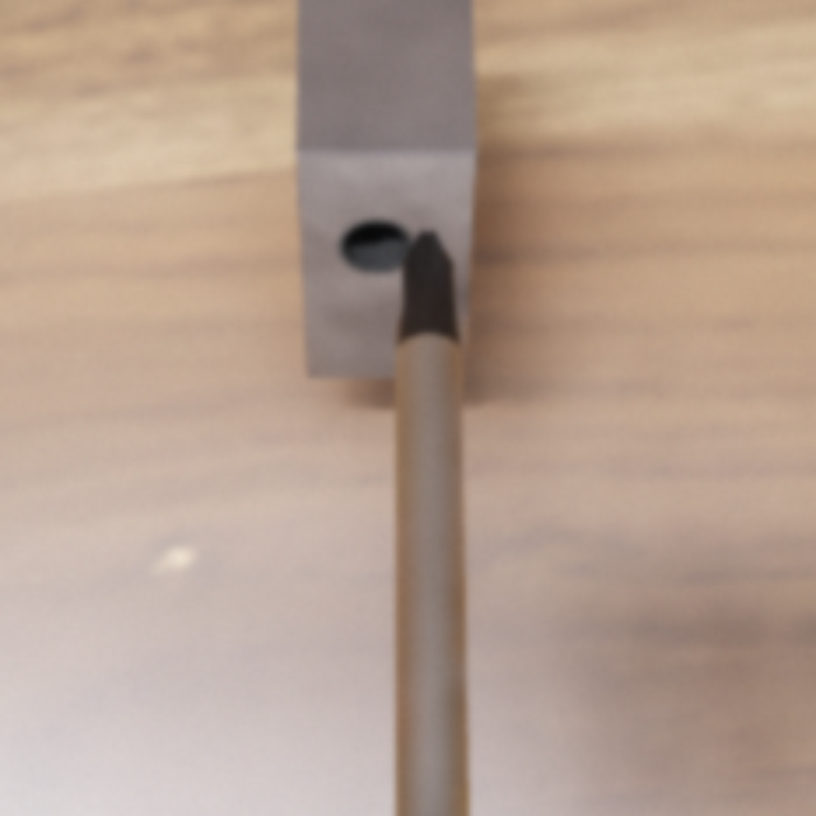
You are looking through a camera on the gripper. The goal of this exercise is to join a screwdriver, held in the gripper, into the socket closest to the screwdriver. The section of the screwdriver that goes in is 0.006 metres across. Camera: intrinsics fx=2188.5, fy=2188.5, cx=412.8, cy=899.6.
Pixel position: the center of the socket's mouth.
(376,247)
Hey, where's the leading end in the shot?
(427,234)
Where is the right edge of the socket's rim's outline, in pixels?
(411,246)
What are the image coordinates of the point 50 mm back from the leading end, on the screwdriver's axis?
(429,702)
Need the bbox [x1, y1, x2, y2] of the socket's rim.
[342, 222, 411, 270]
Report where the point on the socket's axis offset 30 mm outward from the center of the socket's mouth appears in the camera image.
(378,499)
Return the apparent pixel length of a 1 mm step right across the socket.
10.3
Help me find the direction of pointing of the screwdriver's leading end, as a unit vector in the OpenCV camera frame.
[0.00, -0.91, 0.41]
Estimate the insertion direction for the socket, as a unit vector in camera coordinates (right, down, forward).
[-0.01, -0.90, 0.44]
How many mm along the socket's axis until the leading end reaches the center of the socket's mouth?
5.2 mm
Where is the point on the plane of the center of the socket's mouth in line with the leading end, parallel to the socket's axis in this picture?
(426,192)
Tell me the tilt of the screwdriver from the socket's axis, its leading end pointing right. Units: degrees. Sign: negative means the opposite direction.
1
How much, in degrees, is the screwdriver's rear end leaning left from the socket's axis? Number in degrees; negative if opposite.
1
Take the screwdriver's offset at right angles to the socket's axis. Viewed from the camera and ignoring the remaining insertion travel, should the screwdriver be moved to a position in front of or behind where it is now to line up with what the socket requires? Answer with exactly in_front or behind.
behind
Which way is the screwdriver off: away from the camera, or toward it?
toward
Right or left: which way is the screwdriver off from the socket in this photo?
It's off to the right.
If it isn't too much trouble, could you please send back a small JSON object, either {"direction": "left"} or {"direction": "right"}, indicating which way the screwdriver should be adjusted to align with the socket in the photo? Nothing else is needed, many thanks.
{"direction": "left"}
